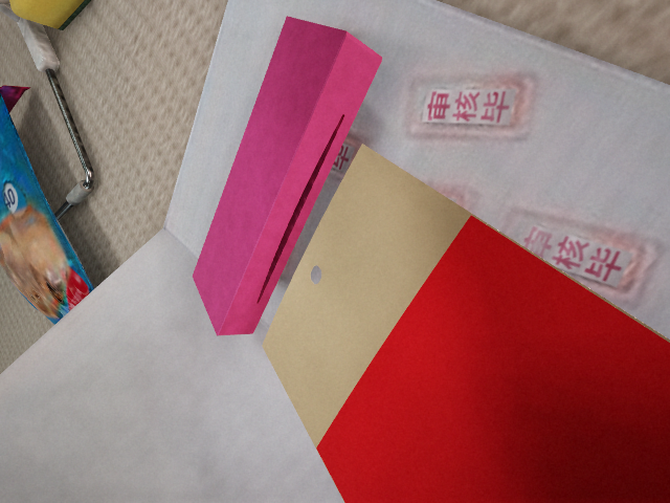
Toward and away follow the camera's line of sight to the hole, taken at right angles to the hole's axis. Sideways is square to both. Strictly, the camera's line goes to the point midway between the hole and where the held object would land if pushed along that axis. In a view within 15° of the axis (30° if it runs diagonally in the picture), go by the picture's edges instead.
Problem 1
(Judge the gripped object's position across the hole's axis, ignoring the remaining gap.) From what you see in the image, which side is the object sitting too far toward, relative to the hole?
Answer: The left
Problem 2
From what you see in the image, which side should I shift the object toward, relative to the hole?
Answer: The right
